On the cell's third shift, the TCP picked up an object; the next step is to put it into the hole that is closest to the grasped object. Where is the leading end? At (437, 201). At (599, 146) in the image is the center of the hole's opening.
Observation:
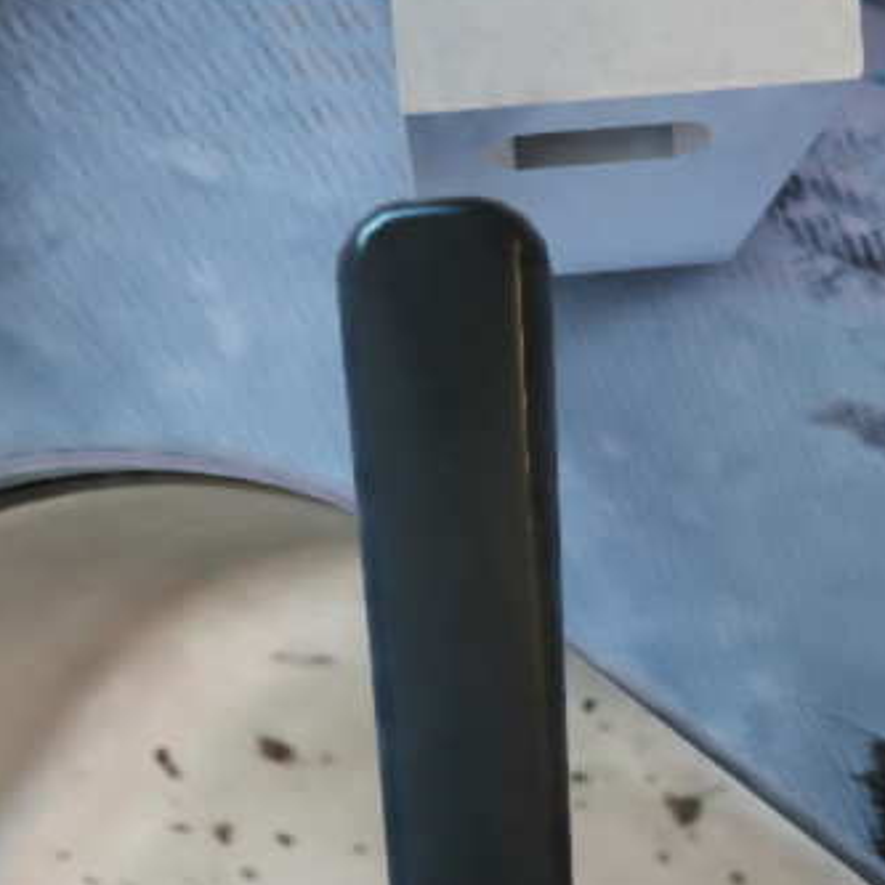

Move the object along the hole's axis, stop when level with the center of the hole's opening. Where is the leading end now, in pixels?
(433, 154)

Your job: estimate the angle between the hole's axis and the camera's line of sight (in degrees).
77

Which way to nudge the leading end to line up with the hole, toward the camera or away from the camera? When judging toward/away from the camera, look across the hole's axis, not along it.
Away

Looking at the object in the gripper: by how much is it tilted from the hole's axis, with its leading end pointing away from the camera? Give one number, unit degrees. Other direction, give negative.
-1

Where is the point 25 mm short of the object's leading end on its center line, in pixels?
(455, 504)

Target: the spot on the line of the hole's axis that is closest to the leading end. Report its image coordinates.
(603, 194)

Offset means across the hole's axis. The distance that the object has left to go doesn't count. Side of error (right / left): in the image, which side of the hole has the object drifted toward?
Left

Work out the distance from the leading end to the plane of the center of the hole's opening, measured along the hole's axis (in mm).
3.9
